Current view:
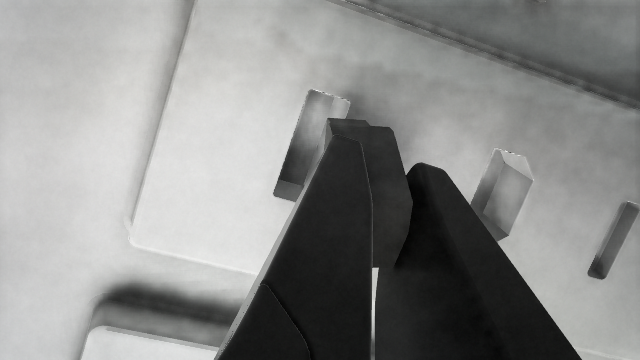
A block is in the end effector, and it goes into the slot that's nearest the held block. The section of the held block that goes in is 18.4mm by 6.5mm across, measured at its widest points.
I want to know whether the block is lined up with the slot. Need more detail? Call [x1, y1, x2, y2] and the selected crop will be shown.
[210, 20, 460, 270]
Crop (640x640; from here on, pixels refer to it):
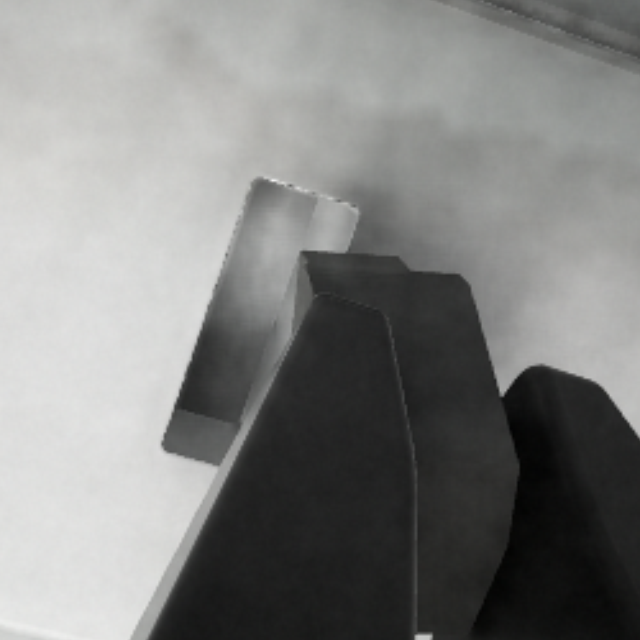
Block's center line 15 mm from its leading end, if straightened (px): [391, 470]
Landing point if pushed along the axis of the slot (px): [325, 376]
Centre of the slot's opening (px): [259, 331]
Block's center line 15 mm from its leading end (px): [380, 472]
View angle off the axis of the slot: 19°
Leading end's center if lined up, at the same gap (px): [267, 343]
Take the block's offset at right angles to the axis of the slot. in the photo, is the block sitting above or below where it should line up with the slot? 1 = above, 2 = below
2
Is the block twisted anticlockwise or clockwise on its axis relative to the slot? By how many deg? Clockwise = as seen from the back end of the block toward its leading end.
14° anticlockwise
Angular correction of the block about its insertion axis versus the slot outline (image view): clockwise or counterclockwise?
clockwise
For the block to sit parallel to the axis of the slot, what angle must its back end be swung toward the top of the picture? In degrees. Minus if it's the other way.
0
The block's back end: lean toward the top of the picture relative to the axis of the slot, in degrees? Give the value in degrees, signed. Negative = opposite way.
0
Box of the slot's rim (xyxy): [159, 174, 362, 478]
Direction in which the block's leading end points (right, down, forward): [-0.14, -0.33, 0.93]
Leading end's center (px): [334, 389]
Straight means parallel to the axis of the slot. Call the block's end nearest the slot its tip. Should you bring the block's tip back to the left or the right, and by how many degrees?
The left, 2°
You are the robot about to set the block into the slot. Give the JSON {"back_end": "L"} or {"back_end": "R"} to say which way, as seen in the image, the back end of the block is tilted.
{"back_end": "L"}
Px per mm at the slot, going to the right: 14.9
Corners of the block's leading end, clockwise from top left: [300, 250], [399, 256], [367, 520], [272, 517]
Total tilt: 2°
